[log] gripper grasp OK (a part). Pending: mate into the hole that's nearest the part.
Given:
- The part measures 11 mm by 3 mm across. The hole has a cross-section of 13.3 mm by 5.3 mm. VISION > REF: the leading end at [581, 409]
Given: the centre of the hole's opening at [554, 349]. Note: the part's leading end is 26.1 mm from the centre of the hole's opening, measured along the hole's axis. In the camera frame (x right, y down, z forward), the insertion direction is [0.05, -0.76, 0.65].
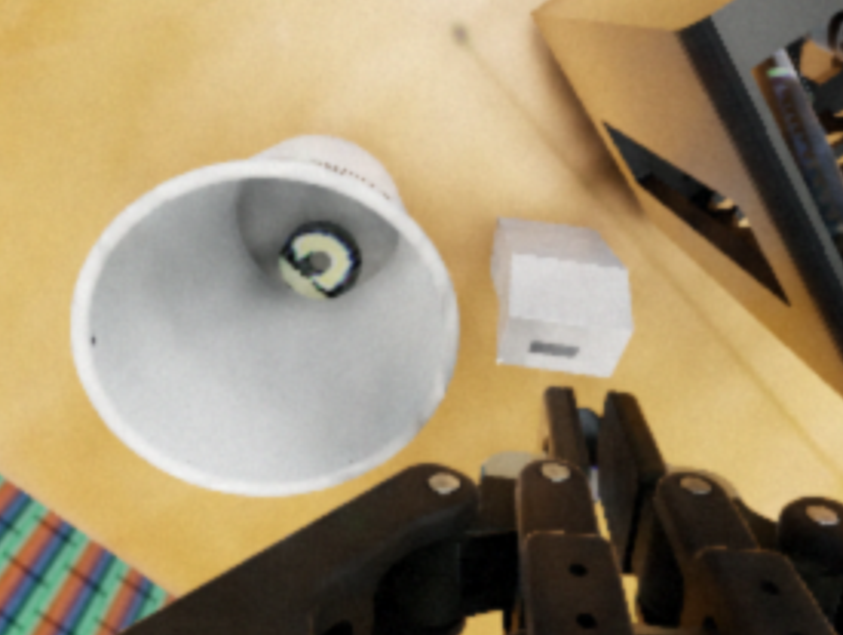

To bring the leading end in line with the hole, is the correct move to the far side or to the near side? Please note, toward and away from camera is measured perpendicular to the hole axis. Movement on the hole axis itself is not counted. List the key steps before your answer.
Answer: Leading end at [581, 409], hole at [554, 349]
Gap along the axis ≈ 26.1 mm
Pushed straight in, it lands at [578, 324]
Its miss has a component of 25.0 px to the near side
Scale that way ≈ 2.32 px/mm
Offset = 25.0 / 2.32 = 10.8 mm
Final answer: Far side

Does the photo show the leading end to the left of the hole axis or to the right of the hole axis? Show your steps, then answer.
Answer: Leading end at [581, 409], hole at [554, 349]
Gap along the axis ≈ 26.1 mm
Pushed straight in, it lands at [578, 324]
Its miss has a component of 25.1 px right
Scale that way ≈ 3.78 px/mm
Offset = 25.1 / 3.78 = 6.6 mm
Final answer: Right
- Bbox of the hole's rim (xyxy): [528, 340, 580, 358]
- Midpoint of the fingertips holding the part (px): [582, 428]
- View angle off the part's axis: 62°
